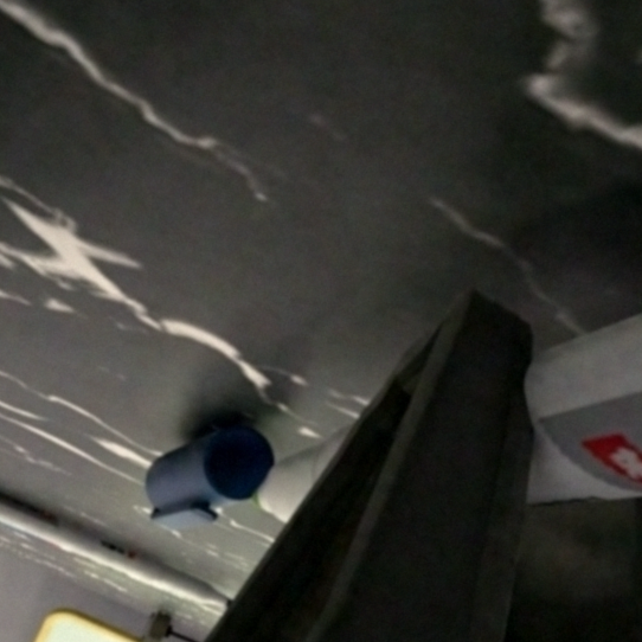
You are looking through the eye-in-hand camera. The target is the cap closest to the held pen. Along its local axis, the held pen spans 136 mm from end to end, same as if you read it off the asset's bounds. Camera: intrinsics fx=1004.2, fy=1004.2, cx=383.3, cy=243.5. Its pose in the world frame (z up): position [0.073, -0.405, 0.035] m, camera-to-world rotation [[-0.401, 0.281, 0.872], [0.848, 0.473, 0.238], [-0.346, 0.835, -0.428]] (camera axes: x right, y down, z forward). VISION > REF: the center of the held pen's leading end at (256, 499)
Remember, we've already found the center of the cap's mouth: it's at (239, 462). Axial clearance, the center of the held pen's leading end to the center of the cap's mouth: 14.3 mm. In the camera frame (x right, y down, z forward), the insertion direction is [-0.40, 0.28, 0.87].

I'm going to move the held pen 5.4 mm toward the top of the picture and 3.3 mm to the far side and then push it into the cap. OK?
Yes. It's already straight, so go ahead.

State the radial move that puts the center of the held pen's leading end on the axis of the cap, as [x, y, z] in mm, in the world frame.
[0.0, -0.8, -6.3]

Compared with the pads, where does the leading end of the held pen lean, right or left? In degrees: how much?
0 degrees

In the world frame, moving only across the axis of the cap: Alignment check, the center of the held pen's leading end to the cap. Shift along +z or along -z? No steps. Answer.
-z

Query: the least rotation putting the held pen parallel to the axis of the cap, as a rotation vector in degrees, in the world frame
[0, 0, -1]
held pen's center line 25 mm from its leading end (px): (321, 484)
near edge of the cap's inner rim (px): (209, 470)
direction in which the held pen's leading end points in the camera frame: [-0.39, 0.29, 0.87]
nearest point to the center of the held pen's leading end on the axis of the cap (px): (269, 452)
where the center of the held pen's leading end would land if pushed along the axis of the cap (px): (227, 505)
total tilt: 1 degree
